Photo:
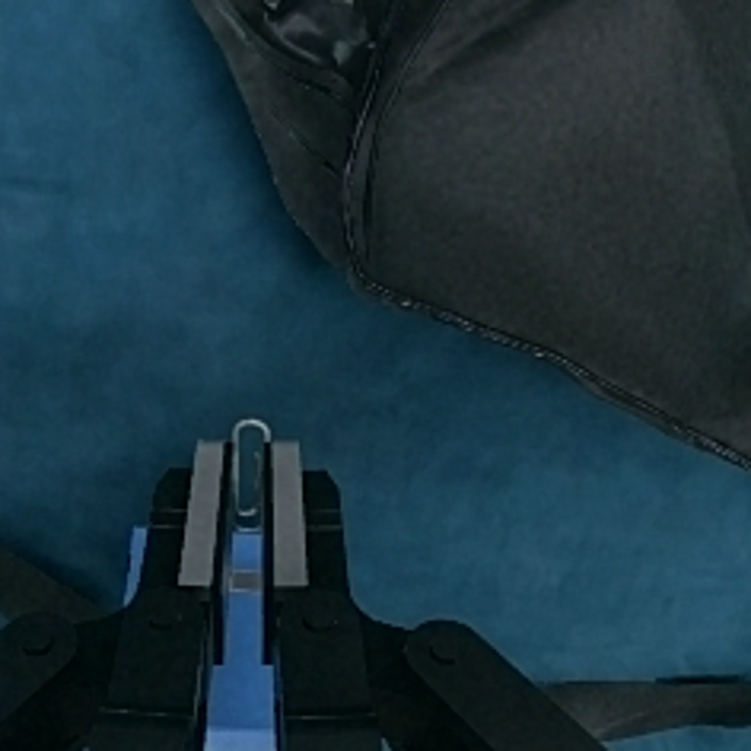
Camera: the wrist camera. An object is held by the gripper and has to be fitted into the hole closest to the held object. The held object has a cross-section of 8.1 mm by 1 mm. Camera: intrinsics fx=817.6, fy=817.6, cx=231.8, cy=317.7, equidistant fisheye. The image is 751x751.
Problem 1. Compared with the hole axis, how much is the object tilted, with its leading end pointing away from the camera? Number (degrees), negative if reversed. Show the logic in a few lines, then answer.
If it were straight, the object would be seen about 29° from end-on
It's seen about 43° from end-on
Its back end leans 43 - 29 = 14° away from the camera, so its leading end points towards the camera
So: -14

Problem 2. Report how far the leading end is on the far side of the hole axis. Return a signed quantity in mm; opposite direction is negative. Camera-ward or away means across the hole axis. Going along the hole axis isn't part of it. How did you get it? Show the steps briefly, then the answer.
Leading end at (248, 532), hole at (254, 581)
Gap along the axis ≈ 28.1 mm
Pushed straight in, it lands at (245, 588)
Its miss has a component of 7.3 px towards the camera
Scale that way ≈ 3.77 px/mm
Offset = 7.3 / 3.77 = 1.9 mm
So: -1.9

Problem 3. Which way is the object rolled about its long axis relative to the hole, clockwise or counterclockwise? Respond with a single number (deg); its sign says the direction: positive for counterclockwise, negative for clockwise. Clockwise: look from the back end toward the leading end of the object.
1
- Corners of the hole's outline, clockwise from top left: (230, 571), (279, 574), (279, 592), (229, 589)
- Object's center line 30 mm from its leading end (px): (249, 420)
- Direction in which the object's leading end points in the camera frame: [0.01, 0.85, 0.52]
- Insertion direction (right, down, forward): [-0.01, 0.69, 0.72]
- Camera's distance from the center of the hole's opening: 19.7 cm
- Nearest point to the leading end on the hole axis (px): (259, 524)
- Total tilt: 15°
